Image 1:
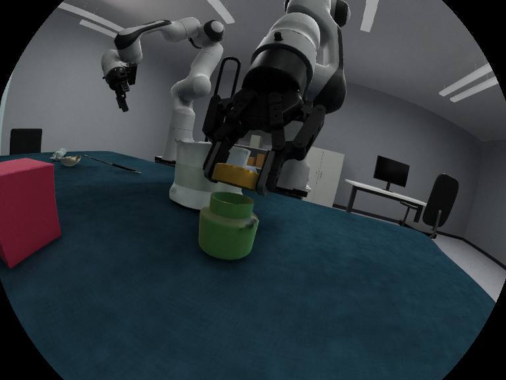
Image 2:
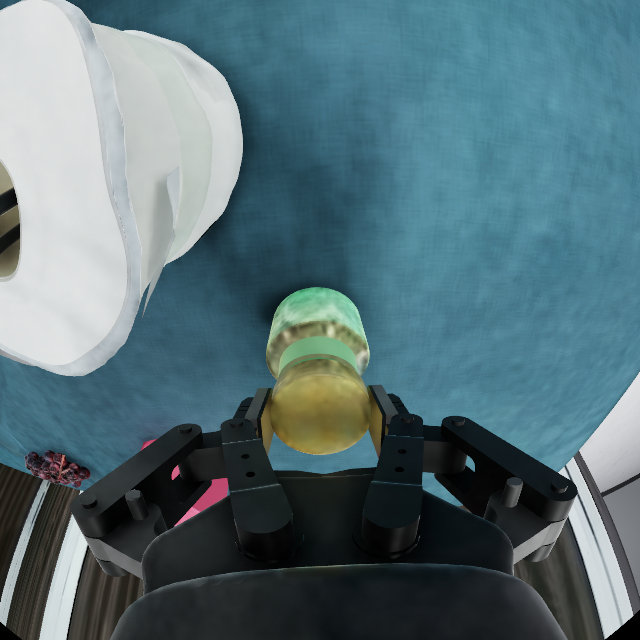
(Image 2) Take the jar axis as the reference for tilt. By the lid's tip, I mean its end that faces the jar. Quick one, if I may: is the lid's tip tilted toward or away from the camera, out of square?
Away
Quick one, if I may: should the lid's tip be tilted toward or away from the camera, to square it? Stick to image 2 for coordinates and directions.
Toward
